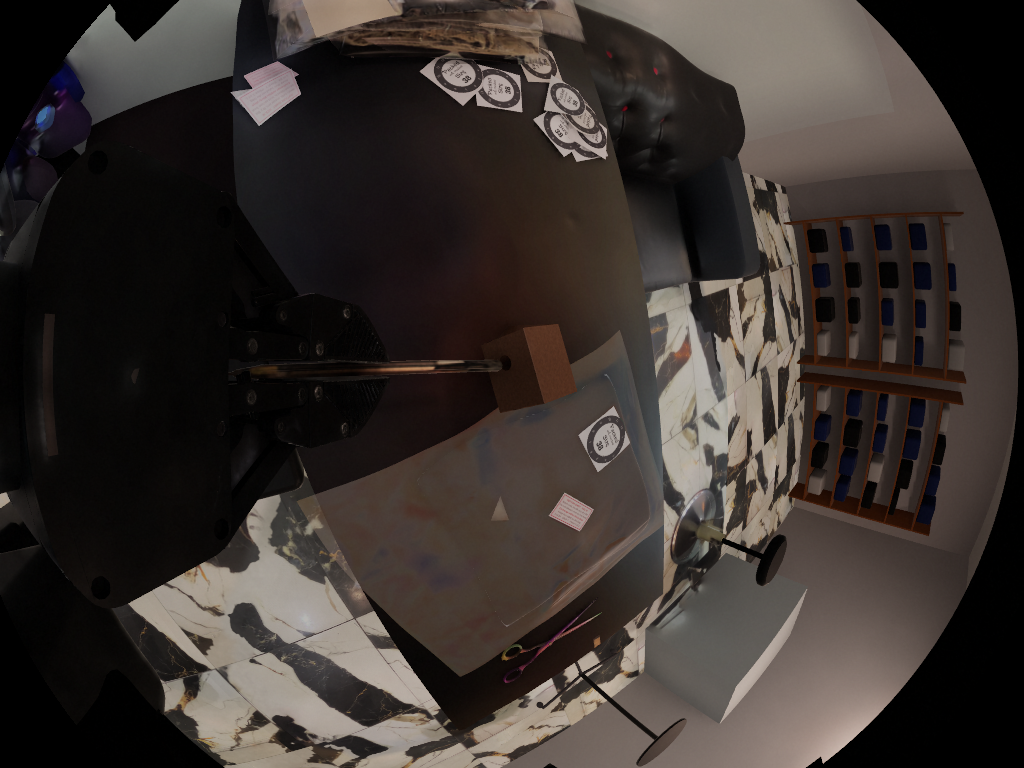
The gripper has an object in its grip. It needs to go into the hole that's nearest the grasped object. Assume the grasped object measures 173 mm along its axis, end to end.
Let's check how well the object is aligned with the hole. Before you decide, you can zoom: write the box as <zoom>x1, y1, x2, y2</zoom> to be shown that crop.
<zoom>440, 320, 540, 420</zoom>
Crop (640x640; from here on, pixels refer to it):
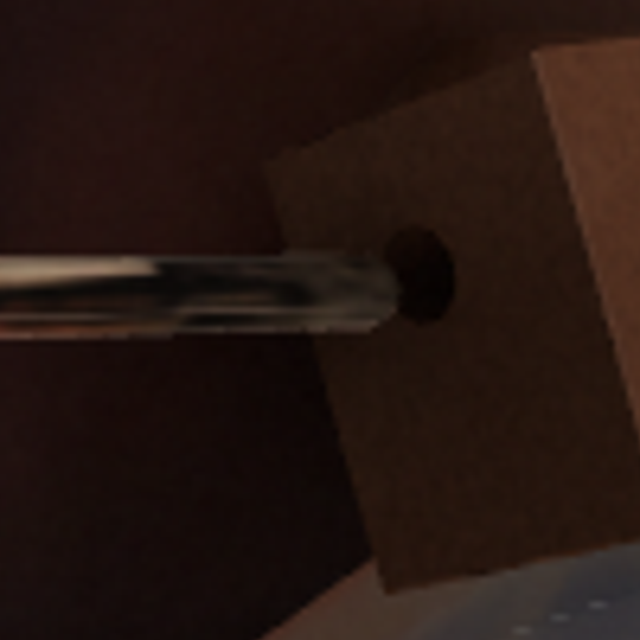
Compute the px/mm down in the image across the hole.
9.1
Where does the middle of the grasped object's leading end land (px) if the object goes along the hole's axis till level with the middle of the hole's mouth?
(435, 279)
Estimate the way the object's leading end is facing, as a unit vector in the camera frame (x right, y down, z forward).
[0.76, -0.05, 0.65]
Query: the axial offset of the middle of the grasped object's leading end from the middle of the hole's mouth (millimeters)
8.4 mm
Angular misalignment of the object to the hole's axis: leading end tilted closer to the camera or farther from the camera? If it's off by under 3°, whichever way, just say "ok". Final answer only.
Closer
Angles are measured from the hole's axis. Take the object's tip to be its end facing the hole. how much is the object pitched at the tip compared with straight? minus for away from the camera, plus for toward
+7.4°
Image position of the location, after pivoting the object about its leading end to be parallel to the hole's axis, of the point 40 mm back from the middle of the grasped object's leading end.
(101, 353)
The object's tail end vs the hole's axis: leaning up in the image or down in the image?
Up
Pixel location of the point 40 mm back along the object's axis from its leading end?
(61, 297)
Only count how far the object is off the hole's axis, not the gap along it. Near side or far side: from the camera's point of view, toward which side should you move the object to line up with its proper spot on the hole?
Far side
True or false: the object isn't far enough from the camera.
True
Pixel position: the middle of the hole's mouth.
(418, 274)
